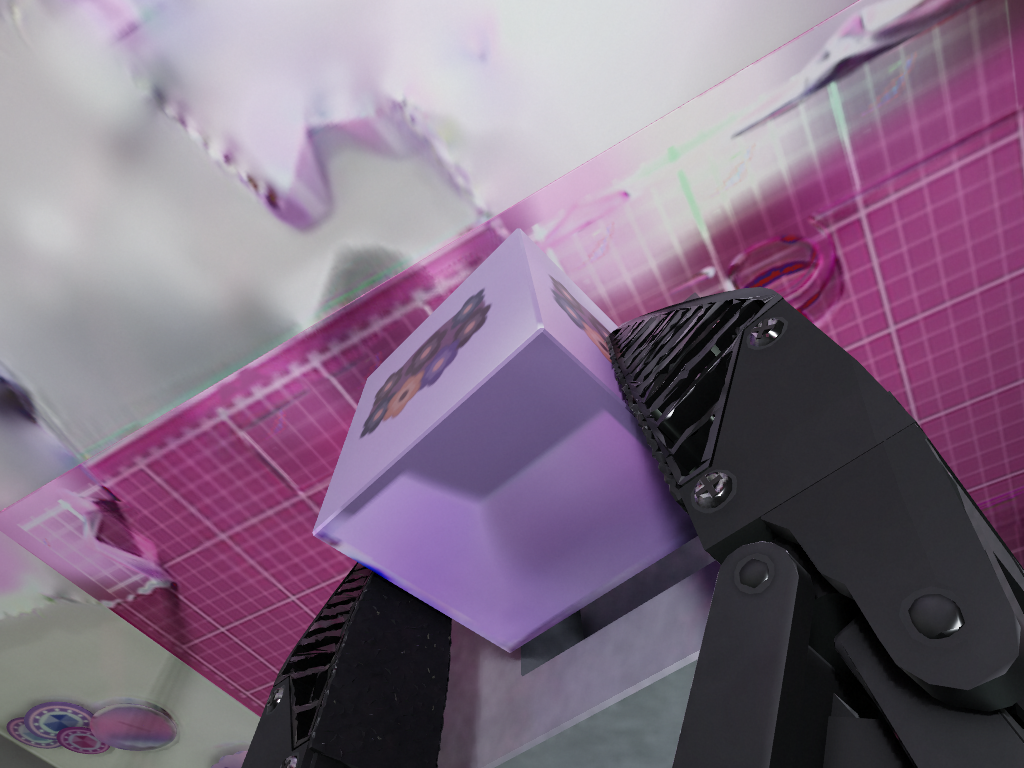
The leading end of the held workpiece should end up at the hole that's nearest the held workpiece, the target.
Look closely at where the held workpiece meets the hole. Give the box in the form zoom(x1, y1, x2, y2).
zoom(350, 198, 920, 768)
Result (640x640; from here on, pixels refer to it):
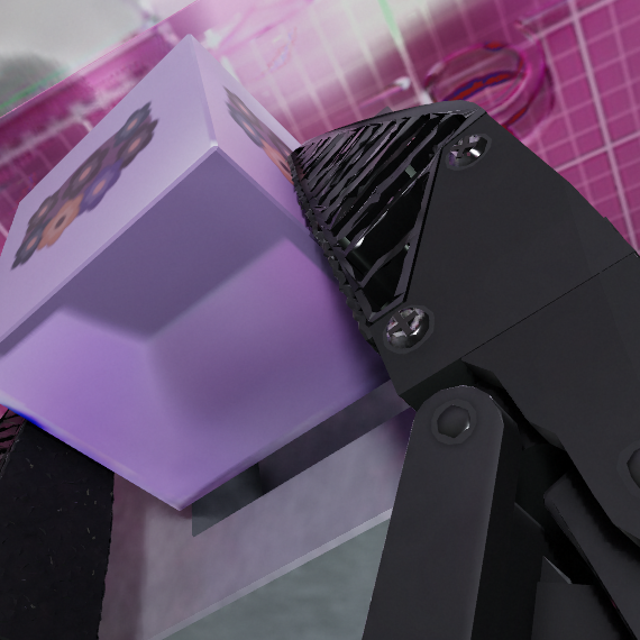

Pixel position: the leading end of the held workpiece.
(271, 332)

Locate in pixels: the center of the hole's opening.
(292, 346)

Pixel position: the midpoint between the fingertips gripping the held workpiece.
(190, 245)

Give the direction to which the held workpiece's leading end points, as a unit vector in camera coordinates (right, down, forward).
[0.70, 0.59, 0.40]

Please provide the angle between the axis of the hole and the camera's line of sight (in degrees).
54.1°

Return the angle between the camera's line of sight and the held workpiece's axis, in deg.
52.8°

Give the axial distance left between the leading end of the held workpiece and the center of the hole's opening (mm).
7 mm

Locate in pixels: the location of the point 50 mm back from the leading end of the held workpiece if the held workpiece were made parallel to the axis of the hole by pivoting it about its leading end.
(123, 207)

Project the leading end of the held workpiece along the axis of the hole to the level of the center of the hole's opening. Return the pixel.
(289, 348)

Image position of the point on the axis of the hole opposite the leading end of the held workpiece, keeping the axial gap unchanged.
(273, 330)

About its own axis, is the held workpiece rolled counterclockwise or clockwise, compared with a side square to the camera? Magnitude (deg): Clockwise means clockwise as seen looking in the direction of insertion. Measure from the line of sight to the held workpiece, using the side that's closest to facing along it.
Clockwise, 25.3°

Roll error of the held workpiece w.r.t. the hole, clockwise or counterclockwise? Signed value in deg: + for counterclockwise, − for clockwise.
0.7

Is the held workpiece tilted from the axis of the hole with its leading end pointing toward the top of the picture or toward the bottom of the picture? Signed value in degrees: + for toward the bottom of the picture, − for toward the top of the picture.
-1.3

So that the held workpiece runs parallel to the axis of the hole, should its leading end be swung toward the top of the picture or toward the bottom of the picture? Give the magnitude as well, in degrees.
Down, 1.3°

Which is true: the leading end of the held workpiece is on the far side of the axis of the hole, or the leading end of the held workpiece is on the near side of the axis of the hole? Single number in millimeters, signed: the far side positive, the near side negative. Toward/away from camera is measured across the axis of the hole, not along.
0

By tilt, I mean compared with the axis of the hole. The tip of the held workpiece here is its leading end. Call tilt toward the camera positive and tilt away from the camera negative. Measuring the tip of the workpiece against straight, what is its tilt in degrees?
-3.5°

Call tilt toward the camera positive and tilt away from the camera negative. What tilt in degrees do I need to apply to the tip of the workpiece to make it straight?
+3.5°

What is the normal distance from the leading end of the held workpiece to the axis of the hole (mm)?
1 mm
